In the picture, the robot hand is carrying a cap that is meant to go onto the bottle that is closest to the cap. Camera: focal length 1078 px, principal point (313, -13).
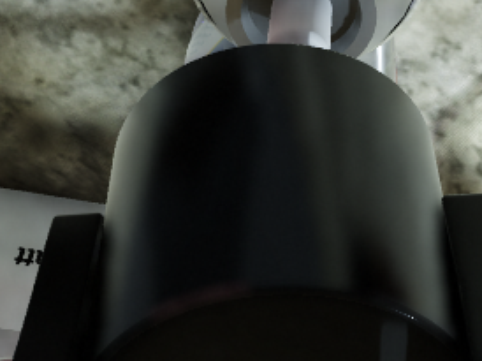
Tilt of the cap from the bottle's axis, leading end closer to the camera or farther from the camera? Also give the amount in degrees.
1° closer
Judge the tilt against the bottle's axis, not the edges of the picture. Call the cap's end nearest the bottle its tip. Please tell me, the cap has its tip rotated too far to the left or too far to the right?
Too far to the left.
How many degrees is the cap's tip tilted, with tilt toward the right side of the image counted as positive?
-5°
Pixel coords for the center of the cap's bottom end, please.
(274, 170)
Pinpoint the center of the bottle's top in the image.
(297, 58)
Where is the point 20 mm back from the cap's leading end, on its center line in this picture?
(276, 265)
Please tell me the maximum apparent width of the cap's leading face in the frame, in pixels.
319
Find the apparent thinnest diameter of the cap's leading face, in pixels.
235
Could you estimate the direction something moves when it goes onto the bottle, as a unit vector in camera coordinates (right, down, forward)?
[0.04, -0.54, 0.84]
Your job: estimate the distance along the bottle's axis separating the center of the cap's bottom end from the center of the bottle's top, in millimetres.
31.5
